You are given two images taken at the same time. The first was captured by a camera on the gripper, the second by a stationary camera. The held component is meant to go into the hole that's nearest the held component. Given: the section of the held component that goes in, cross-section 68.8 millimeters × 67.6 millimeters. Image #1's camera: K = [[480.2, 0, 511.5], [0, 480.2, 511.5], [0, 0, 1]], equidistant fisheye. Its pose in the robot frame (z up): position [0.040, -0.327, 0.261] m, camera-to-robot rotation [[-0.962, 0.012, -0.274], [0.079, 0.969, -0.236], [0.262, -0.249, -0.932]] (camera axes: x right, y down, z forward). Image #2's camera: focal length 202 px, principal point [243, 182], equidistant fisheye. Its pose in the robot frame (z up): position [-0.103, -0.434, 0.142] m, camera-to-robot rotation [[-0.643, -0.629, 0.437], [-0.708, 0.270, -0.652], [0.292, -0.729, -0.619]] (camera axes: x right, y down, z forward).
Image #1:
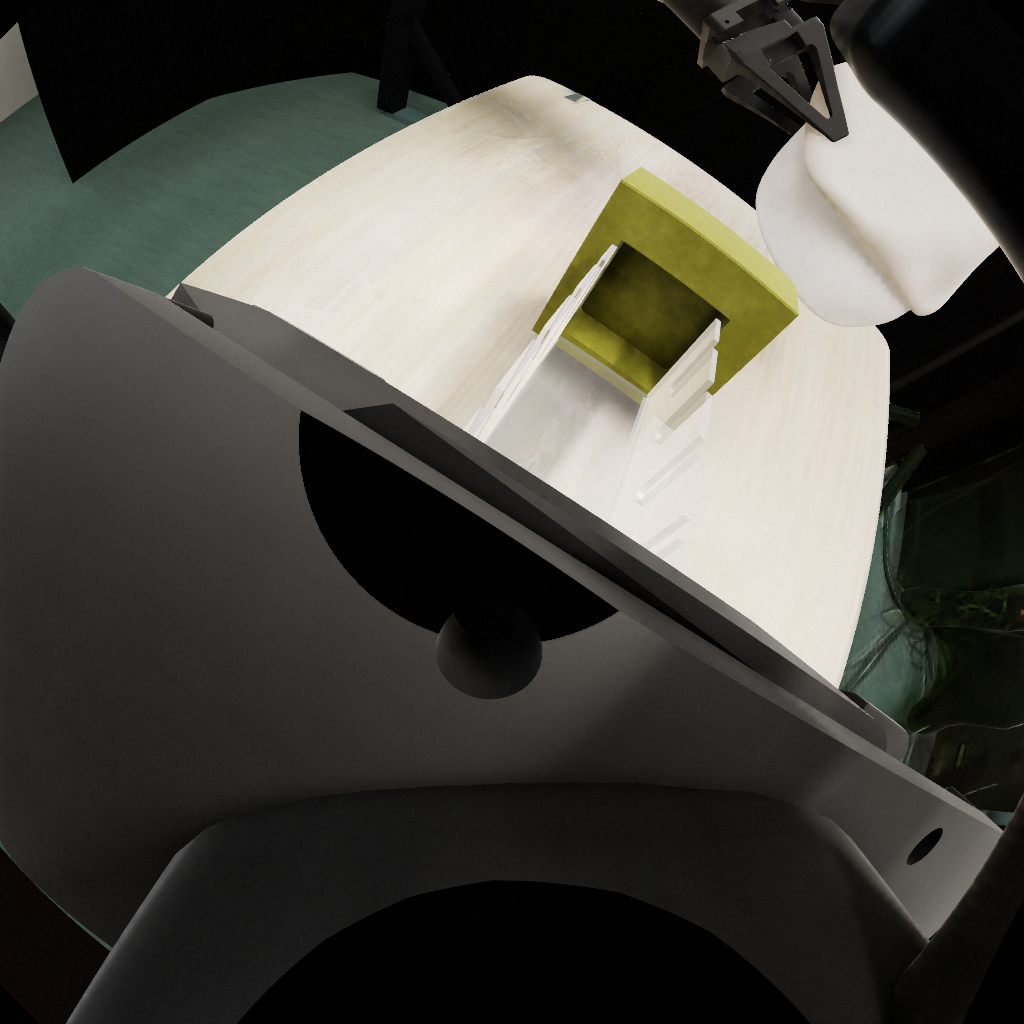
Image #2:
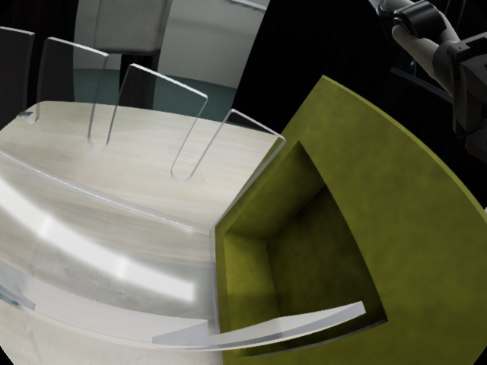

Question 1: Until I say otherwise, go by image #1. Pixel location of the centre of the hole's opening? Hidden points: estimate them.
[642, 323]
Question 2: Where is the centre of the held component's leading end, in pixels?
[633, 327]
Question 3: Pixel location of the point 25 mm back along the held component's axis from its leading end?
[623, 347]
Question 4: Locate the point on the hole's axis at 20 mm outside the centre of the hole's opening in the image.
[633, 340]
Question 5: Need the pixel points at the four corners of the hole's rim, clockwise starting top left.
[621, 239], [730, 320], [656, 396], [562, 330]
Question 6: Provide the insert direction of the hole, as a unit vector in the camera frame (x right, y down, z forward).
[0.43, -0.72, 0.54]
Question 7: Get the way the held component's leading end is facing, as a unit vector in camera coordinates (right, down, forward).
[0.39, -0.71, 0.59]
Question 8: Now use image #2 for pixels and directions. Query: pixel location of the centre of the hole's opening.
[267, 261]
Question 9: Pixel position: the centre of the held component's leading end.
[251, 255]
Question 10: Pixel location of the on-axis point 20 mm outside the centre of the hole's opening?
[218, 254]
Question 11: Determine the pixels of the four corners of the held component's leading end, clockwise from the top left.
[285, 137], [367, 311], [217, 350], [209, 229]
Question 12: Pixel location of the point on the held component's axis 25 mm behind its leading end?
[188, 242]
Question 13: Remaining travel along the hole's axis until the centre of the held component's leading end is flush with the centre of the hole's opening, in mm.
6 mm
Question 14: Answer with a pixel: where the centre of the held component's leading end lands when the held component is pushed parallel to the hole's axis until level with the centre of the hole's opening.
[263, 256]
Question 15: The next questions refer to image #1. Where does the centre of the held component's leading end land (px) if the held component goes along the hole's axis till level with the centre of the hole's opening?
[635, 322]
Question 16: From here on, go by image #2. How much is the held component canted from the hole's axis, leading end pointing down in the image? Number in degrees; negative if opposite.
+1
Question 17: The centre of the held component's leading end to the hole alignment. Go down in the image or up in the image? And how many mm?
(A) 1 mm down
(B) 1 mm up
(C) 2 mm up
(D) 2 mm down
D
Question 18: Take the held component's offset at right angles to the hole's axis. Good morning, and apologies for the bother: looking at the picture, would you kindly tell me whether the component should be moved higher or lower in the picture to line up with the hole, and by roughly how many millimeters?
Lower, by 2 mm
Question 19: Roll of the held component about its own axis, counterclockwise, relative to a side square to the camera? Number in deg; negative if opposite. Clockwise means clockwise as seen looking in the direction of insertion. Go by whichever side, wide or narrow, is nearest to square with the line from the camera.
+33
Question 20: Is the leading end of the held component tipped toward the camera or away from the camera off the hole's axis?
away
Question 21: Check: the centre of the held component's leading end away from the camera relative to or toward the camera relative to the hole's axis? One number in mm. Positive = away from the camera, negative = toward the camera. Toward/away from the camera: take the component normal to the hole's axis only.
+3
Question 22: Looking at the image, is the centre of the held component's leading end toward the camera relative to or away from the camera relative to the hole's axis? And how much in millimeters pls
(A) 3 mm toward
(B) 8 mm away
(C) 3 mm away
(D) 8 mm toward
C
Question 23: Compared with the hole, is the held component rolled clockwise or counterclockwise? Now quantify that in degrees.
0°
